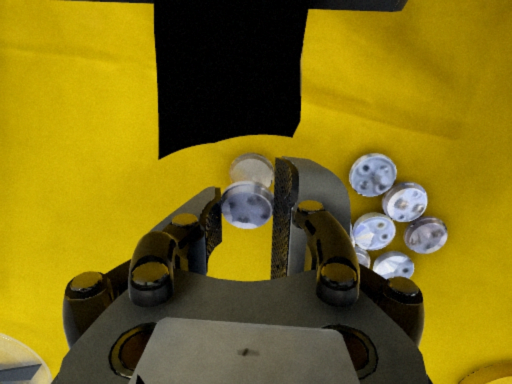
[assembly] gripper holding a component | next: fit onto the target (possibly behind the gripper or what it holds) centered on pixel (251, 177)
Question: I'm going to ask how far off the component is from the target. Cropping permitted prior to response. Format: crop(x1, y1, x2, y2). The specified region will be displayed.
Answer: crop(180, 120, 310, 250)
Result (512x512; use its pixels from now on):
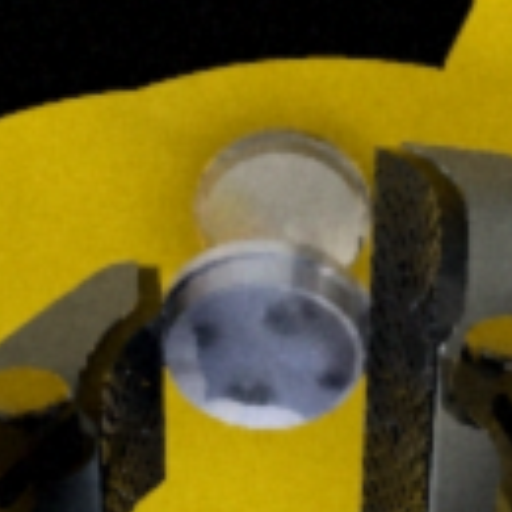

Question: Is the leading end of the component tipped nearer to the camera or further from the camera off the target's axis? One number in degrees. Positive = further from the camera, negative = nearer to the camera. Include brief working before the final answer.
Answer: If it were straight, the component would be seen about 29° from end-on
It's seen about 41° from end-on
Its back end leans 41 - 29 = 12° further from the camera, so its leading end points nearer to the camera
Final answer: -12

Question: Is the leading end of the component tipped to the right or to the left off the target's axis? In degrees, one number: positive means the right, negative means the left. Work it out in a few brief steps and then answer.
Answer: Leading end at [266, 321]
10 mm back along its center line: [263, 379]
If it were straight, that would be at [264, 365]
The difference has a component of 0.6 px to the left
At about 8.85 px/mm, that's 0.6 / 8.85 = 0.1 mm
Its back end leans asin(0.1 / 10) = 1° that way, so its leading end points to the right
Final answer: 1

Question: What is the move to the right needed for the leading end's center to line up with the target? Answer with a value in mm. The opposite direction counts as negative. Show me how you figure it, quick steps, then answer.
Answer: Leading end at [266, 321], target at [281, 227]
Gap along the axis ≈ 36.1 mm
Pushed straight on, it lands at [272, 197]
Its miss has a component of 10.1 px to the left
Scale that way ≈ 7.02 px/mm
Offset = 10.1 / 7.02 = 1.4 mm
Final answer: 1.4

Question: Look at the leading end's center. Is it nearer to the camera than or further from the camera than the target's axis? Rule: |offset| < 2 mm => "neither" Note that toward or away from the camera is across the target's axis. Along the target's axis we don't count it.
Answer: Nearer
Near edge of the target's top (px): [284, 151]
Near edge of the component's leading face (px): [269, 235]
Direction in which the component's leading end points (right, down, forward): [0.02, -0.64, 0.77]
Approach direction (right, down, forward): [0.00, -0.47, 0.88]
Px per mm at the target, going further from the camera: 6.3
